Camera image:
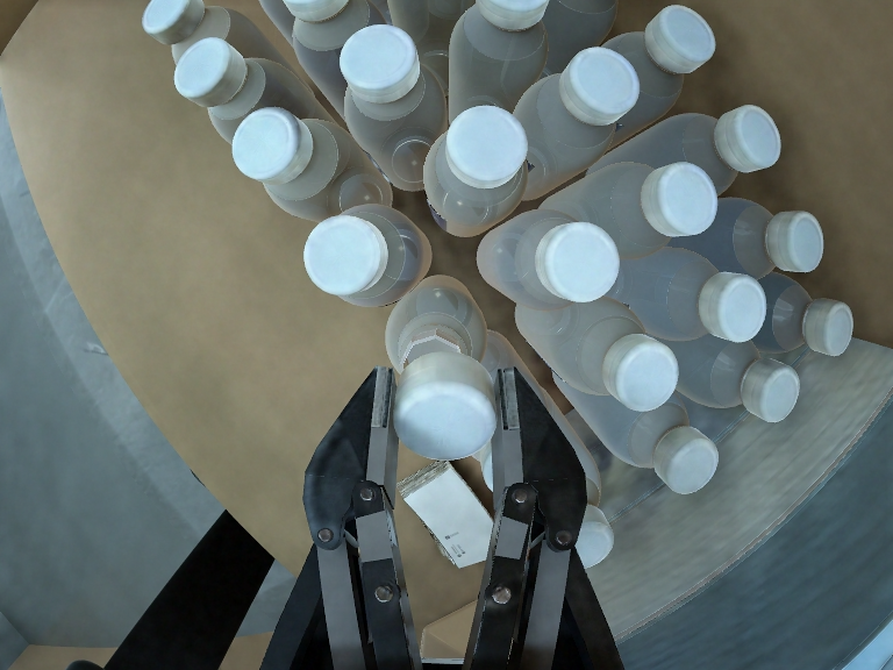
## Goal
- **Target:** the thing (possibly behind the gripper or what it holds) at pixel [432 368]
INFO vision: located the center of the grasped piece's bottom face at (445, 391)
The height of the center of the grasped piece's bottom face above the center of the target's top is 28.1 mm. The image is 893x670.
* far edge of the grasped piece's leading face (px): (442, 426)
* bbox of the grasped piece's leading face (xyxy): [397, 350, 493, 426]
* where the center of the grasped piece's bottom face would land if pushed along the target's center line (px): (445, 368)
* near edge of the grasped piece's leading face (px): (449, 350)
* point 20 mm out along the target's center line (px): (430, 383)
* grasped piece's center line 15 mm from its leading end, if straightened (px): (445, 407)
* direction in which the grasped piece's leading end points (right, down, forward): [0.01, -0.50, 0.87]
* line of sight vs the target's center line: 16 deg
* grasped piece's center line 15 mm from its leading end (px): (444, 421)
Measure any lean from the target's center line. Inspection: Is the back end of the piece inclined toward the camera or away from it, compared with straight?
The back end is inclined 19° away from the camera.
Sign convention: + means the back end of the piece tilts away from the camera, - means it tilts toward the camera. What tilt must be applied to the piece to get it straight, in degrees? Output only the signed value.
-19
